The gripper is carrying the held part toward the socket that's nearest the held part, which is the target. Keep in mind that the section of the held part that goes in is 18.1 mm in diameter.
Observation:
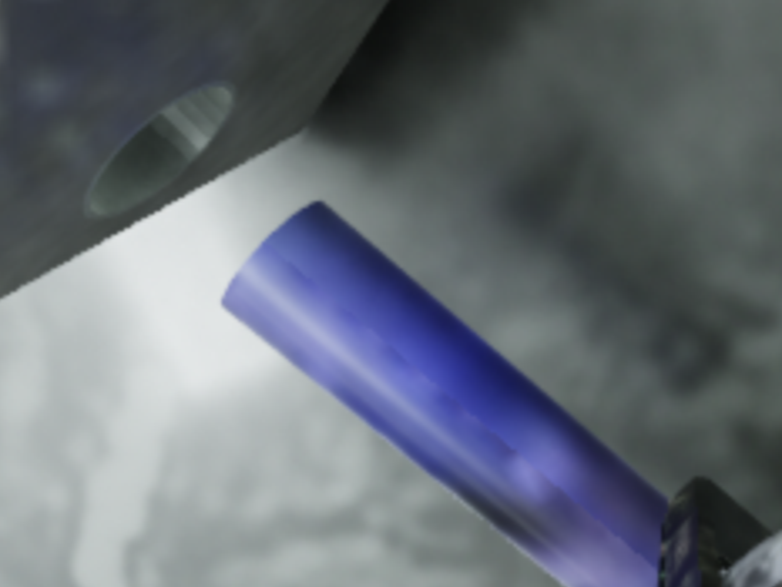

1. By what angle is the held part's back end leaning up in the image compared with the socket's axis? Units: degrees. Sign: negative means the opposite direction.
+5

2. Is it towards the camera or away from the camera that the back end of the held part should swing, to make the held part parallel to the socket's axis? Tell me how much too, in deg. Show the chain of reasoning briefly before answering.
If it were straight, the held part would be seen about 80° from end-on
It's seen about 76° from end-on
Its back end leans 80 - 76 = 4° towards the camera, so its leading end points away from the camera
Final answer: away, 4°
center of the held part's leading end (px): (271, 252)
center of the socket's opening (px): (162, 151)
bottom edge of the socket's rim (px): (94, 212)
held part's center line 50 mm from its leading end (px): (586, 508)
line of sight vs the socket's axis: 74°
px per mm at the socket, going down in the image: 8.5
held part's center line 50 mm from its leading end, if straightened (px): (562, 528)
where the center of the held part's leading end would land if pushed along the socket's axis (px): (163, 150)
